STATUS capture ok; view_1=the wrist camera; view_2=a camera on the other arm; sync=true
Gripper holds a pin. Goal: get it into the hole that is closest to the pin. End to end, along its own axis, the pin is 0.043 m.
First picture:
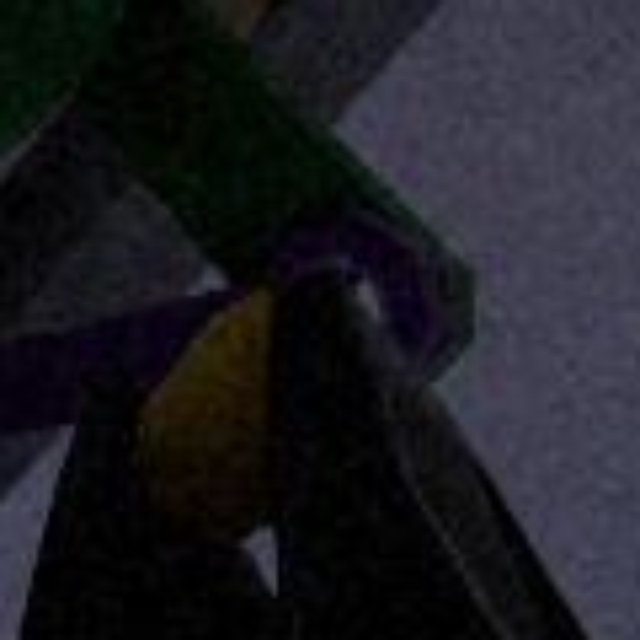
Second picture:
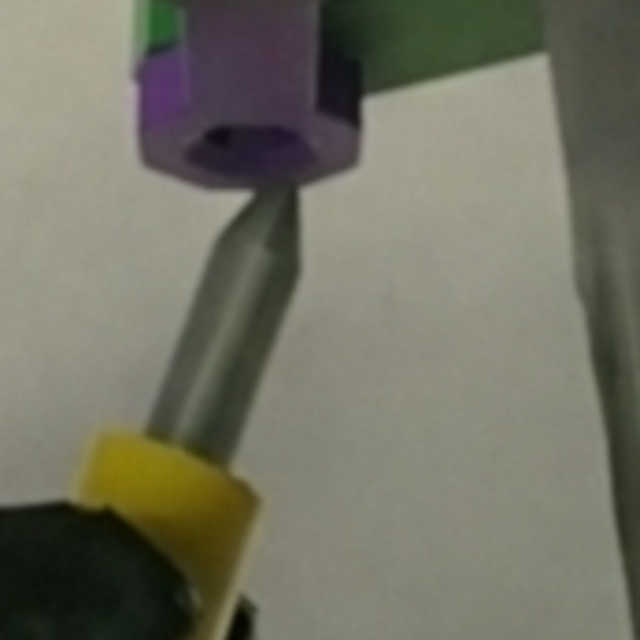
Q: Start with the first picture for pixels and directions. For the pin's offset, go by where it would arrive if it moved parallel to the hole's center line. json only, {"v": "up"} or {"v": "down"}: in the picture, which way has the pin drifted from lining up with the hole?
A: {"v": "up"}
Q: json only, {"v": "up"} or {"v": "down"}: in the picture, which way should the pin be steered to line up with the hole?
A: {"v": "down"}
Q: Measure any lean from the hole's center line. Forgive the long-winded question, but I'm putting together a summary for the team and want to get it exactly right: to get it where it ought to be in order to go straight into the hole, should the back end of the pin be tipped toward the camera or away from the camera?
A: Away
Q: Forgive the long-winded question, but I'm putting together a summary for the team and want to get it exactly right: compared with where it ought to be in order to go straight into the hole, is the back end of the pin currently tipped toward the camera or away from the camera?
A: Toward
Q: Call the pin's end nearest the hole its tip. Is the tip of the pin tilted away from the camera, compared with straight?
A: Yes
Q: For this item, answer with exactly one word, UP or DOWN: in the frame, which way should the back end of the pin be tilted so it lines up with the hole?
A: UP
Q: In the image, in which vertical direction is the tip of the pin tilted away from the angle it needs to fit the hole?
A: Up
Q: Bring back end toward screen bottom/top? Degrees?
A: Toward screen top, 19°
